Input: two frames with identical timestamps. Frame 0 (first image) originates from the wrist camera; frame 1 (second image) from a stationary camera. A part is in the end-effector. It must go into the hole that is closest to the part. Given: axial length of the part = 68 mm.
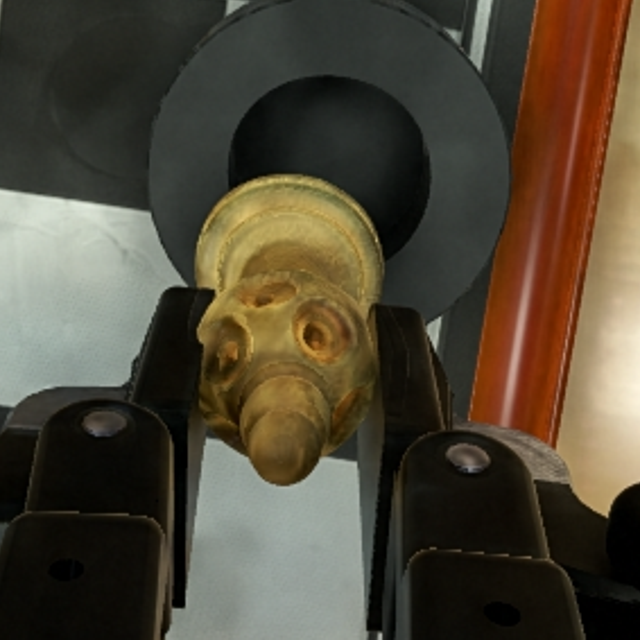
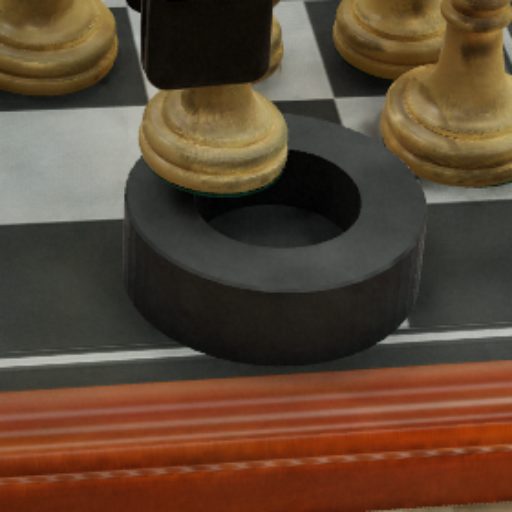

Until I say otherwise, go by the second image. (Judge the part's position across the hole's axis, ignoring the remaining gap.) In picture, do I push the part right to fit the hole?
Yes
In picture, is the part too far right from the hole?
No
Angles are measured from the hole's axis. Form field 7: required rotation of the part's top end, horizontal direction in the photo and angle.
Left, 3°
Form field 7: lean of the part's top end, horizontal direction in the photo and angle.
Right, 3°
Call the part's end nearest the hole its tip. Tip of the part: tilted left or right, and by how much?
Left by 3°
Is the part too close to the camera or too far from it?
Too far
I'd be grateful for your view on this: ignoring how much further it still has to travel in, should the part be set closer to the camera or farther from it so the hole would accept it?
closer
